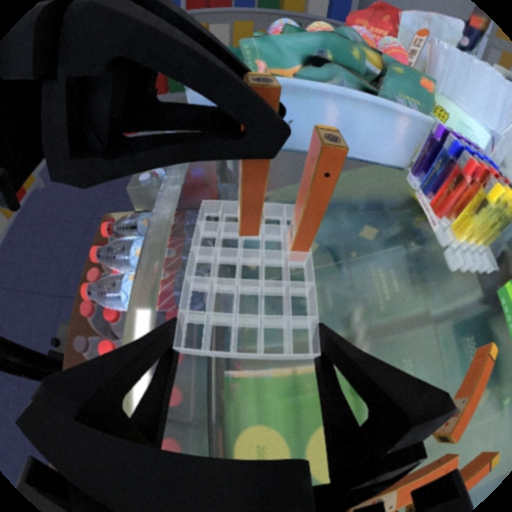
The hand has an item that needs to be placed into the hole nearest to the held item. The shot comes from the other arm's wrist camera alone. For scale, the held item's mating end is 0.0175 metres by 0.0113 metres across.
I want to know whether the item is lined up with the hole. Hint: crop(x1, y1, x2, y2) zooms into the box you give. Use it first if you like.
crop(140, 130, 300, 290)
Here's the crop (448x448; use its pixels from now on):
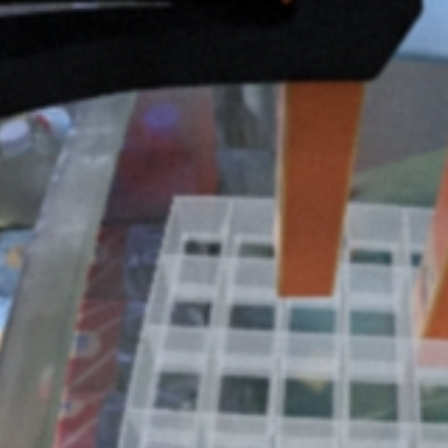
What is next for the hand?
Twist the item 7 degrees clockwise, as seen from its tail end. Shift the item 2.8 mm right and 2.5 mm toward the camera. Then push it straight in.
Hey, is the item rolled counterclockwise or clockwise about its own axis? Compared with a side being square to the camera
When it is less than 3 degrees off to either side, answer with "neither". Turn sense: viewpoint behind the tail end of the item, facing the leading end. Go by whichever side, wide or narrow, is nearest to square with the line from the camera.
Counterclockwise
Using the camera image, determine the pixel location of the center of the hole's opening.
(314, 296)
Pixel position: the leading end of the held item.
(302, 265)
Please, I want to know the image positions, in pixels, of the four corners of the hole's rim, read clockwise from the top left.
(286, 261), (345, 265), (344, 334), (280, 330)
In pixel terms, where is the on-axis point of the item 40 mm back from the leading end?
(316, 106)
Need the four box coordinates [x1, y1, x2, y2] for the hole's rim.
[280, 261, 345, 334]
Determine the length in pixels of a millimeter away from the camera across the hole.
3.7
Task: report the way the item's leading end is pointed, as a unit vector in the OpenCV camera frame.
[-0.08, 0.53, 0.84]
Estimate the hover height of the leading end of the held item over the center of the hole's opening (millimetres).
7.1 mm
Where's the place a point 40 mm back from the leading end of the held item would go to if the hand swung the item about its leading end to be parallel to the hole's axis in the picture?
(311, 103)
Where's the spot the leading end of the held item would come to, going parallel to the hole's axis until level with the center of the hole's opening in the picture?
(301, 286)
